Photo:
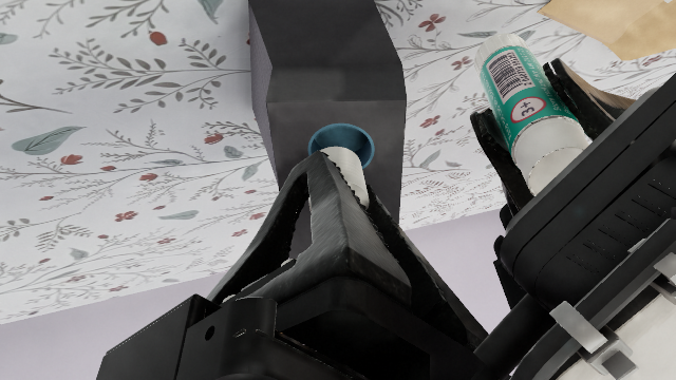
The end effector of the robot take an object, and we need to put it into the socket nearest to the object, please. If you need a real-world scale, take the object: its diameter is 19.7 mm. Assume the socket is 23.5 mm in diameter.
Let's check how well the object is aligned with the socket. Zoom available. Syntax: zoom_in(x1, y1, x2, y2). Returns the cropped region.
zoom_in(240, 60, 400, 220)
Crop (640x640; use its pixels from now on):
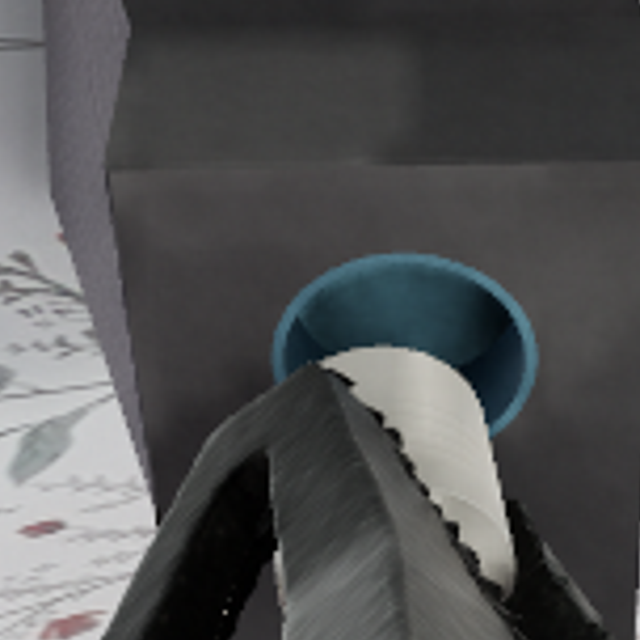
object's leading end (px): (375, 438)
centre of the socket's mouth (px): (404, 362)
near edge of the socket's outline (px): (407, 263)
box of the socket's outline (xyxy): [284, 263, 525, 453]
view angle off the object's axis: 35.9°
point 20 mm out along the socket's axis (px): (401, 502)
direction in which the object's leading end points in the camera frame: [-0.09, -0.61, 0.79]
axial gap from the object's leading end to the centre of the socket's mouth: 17 mm
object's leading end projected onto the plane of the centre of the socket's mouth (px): (379, 323)
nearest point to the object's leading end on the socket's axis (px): (402, 478)
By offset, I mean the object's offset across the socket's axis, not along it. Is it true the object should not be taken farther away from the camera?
No
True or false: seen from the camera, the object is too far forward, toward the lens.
True
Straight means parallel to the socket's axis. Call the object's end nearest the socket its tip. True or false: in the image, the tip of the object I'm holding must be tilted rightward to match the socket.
True
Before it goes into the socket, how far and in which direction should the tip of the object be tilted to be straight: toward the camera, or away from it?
5.3° toward the camera
